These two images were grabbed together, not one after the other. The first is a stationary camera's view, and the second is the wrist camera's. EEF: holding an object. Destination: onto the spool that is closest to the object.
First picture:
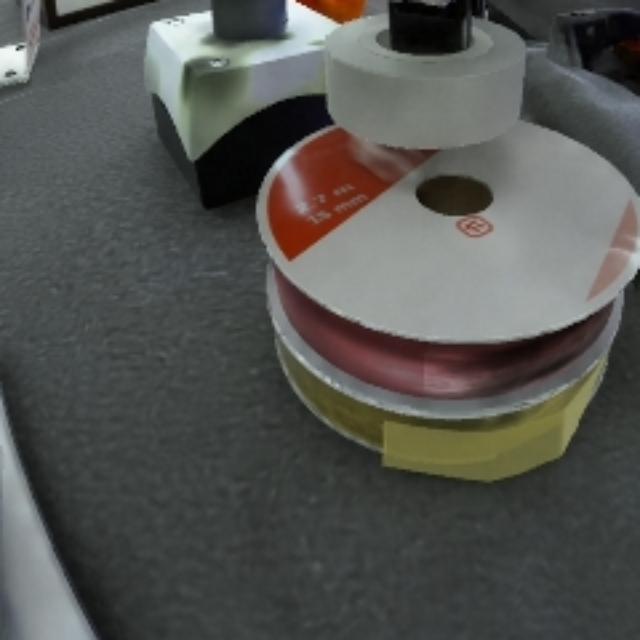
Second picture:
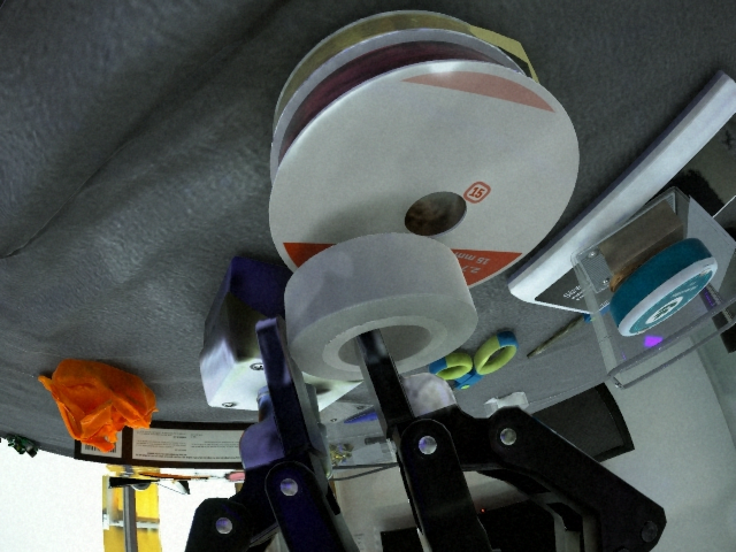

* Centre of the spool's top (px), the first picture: [454, 192]
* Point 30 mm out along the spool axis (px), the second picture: [468, 300]
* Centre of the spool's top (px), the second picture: [436, 216]
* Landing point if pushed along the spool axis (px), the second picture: [366, 258]
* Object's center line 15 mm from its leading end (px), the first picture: [425, 52]
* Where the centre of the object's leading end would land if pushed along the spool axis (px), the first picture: [422, 142]
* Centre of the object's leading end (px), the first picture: [424, 102]

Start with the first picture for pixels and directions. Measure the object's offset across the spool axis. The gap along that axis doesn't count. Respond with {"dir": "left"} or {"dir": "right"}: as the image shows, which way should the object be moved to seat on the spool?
{"dir": "right"}

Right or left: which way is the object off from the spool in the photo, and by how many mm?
Left, 9.4 mm

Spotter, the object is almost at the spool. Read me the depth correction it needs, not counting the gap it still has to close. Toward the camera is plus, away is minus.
+25.1 mm

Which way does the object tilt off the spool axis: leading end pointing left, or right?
Right
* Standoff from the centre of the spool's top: 12.7 mm
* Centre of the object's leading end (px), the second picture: [373, 290]

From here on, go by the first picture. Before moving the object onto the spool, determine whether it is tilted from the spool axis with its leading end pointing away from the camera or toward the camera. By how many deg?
0°
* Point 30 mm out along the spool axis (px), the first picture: [462, 83]
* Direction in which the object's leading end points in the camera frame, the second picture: [-0.17, -0.82, 0.55]
